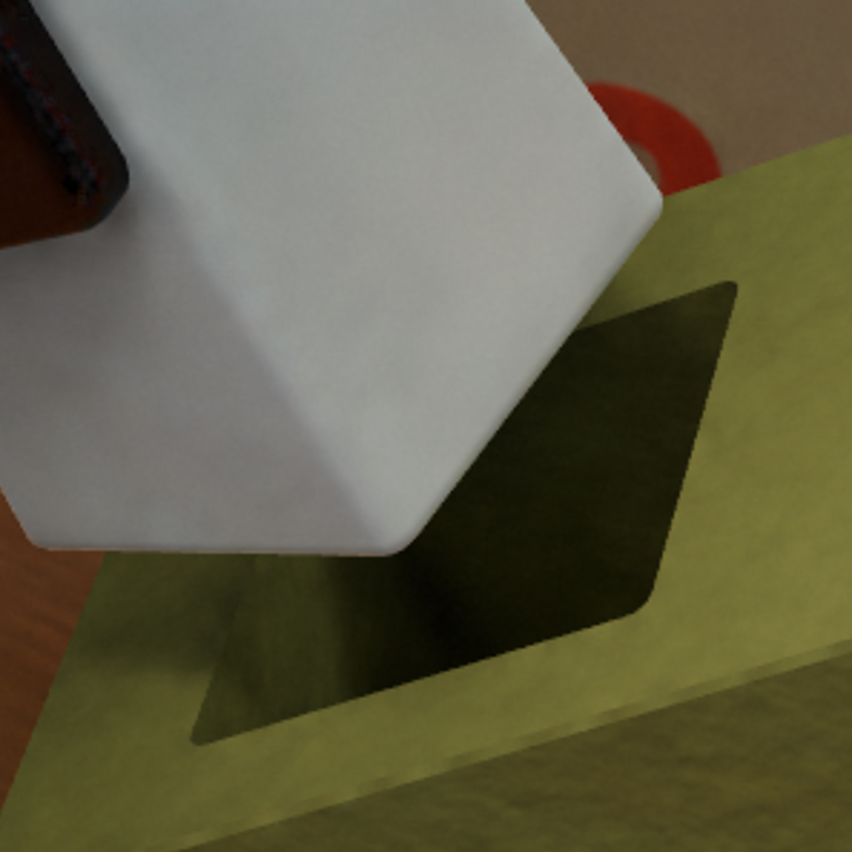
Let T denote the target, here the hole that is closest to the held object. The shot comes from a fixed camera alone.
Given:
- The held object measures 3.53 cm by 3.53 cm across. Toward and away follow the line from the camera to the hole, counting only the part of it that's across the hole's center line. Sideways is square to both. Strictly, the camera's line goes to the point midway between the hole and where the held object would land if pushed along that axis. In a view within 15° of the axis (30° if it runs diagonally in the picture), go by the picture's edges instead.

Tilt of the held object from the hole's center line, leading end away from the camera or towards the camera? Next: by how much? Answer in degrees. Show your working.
Leading end at [352, 381]
20 mm back along its center line: [205, 149]
If it were straight, that would be at [196, 152]
The difference has a component of 2.7 px towards the camera
At about 6.26 px/mm, that's 2.7 / 6.26 = 0.4 mm
Its tail end leans asin(0.4 / 20) = 1° that way, so its leading end points away from the camera
So: away, 1°
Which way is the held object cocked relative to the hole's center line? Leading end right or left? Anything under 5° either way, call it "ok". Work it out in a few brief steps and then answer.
Leading end at [352, 381]
20 mm back along its center line: [205, 149]
If it were straight, that would be at [196, 152]
The difference has a component of 9.1 px right
At about 15.4 px/mm, that's 9.1 / 15.4 = 0.6 mm
Its tail end leans asin(0.6 / 20) = 2° that way, so its leading end points left
So: ok
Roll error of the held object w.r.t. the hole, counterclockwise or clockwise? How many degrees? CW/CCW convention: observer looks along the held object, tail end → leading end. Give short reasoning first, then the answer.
Across its leading end, its midline runs from [211, 561] to [486, 211]
Matched to the hole, that would run from [291, 549] to [408, 225]
So it's rolled about 22° clockwise
So: clockwise, 22°
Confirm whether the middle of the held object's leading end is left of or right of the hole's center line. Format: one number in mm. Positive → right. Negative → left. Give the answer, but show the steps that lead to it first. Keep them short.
Leading end at [352, 381], hole at [467, 509]
Gap along the axis ≈ 12.9 mm
Pushed straight in, it lands at [447, 522]
Its miss has a component of 23.5 px left
Scale that way ≈ 14.65 px/mm
Offset = 23.5 / 14.65 = 1.6 mm
So: -1.6
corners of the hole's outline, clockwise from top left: [307, 419], [742, 275], [647, 610], [184, 751]
